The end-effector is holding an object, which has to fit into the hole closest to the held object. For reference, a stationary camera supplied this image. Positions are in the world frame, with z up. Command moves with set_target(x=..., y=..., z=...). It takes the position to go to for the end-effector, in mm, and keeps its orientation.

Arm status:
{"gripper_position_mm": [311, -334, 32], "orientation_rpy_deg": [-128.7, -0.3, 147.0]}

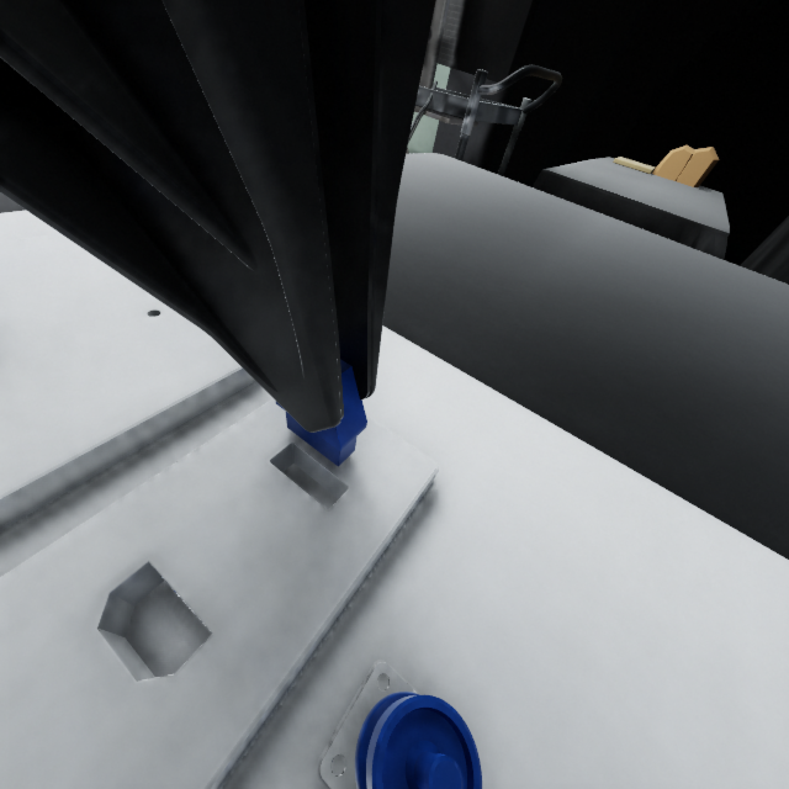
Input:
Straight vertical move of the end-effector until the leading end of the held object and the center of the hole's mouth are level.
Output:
set_target(x=311, y=-334, z=30)
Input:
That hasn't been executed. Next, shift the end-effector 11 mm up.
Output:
set_target(x=311, y=-334, z=43)
